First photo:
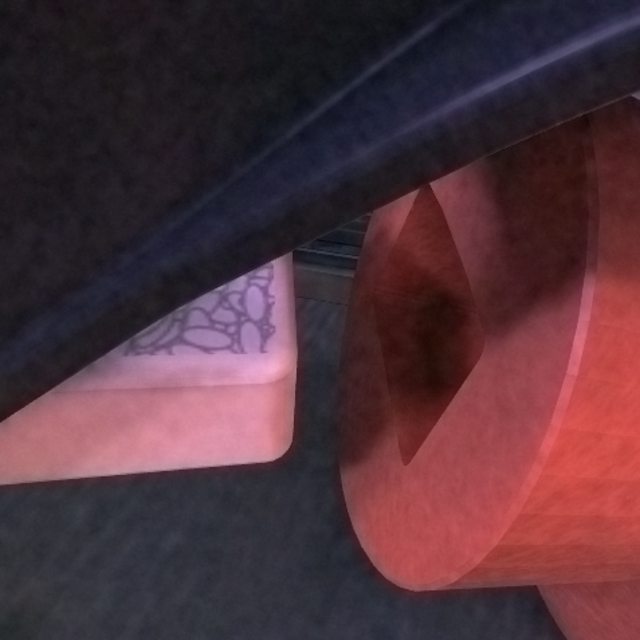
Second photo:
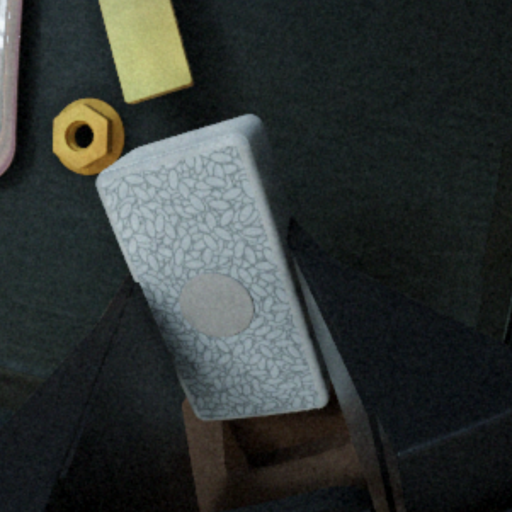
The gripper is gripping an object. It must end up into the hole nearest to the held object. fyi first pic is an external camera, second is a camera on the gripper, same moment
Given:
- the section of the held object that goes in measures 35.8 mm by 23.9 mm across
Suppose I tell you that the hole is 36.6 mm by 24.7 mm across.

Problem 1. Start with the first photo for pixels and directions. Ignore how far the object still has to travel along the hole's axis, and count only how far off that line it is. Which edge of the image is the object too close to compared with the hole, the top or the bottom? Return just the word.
bottom
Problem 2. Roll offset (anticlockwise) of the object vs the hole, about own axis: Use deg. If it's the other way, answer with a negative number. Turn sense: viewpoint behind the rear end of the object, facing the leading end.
-12
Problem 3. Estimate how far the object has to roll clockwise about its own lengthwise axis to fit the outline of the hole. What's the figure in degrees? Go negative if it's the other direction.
-12
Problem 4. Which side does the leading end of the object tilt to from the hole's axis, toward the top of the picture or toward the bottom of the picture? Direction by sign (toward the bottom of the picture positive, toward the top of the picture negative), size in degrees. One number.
-12
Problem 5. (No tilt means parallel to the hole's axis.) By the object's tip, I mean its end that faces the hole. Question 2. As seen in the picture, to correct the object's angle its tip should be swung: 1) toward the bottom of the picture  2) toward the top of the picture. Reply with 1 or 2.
1
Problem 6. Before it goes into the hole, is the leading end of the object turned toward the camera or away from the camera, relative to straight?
toward
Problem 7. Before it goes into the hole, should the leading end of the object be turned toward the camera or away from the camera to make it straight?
away
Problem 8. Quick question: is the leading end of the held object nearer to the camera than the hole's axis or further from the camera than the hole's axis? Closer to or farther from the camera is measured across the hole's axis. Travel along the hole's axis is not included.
Further
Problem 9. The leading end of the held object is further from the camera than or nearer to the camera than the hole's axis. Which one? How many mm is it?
Further, 0.8 mm
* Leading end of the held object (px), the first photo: [290, 296]
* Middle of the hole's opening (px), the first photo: [416, 311]
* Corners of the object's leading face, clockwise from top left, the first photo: [286, 132], [301, 364], [295, 459], [284, 256]
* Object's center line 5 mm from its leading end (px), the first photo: [248, 296]
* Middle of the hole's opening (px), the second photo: [283, 426]
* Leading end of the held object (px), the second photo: [268, 390]
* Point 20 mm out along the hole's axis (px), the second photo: [268, 388]
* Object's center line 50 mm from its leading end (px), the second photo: [207, 228]
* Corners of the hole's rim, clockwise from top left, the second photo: [221, 408], [336, 379], [354, 444], [225, 474]
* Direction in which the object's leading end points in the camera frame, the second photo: [0.32, 0.93, 0.18]
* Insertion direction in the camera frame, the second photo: [0.29, 0.86, 0.41]
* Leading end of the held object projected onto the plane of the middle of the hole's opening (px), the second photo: [281, 422]
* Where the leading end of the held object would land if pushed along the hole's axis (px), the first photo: [412, 322]
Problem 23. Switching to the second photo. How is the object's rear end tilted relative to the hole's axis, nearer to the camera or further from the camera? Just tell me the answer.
Further
